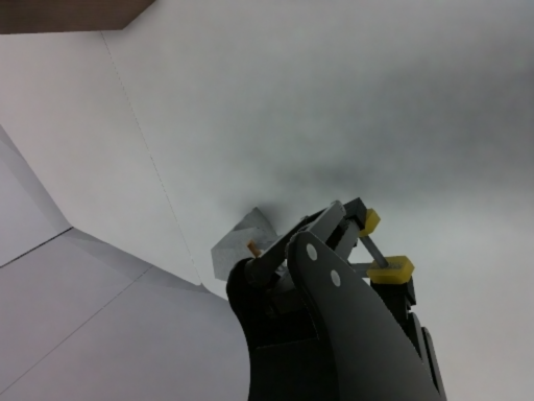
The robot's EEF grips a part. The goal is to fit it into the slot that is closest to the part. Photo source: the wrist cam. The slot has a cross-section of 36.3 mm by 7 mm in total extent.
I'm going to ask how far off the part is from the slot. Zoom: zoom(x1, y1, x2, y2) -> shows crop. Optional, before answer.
zoom(200, 150, 390, 340)
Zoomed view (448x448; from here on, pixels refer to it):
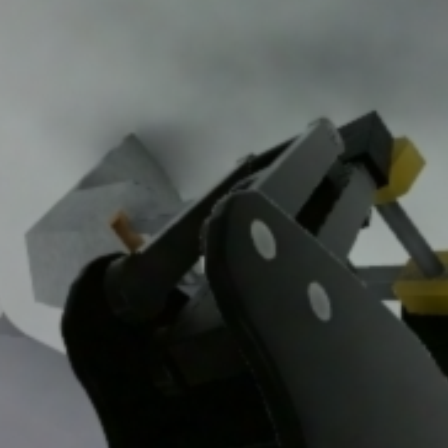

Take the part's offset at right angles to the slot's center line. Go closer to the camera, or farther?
Closer.

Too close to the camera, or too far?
Too far.

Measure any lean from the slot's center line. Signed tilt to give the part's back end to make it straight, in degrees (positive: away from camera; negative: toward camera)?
+2°

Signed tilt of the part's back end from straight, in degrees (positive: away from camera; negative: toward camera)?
-2°

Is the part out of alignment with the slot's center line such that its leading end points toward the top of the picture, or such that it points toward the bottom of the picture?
down

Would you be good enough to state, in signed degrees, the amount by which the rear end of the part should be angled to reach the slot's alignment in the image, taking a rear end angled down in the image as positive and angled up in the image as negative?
+4°

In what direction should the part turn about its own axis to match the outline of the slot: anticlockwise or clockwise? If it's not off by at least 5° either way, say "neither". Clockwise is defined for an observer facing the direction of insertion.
neither

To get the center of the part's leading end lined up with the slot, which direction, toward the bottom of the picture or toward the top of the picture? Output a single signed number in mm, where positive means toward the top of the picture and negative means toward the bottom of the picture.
0
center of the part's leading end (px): [154, 256]
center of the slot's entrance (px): [145, 257]
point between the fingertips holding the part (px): [398, 224]
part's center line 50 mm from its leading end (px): [234, 248]
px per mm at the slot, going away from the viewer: 2.3
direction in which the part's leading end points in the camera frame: [-0.48, 0.25, 0.84]
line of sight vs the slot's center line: 30°
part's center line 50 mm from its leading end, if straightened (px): [240, 259]
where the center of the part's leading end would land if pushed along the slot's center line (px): [150, 256]
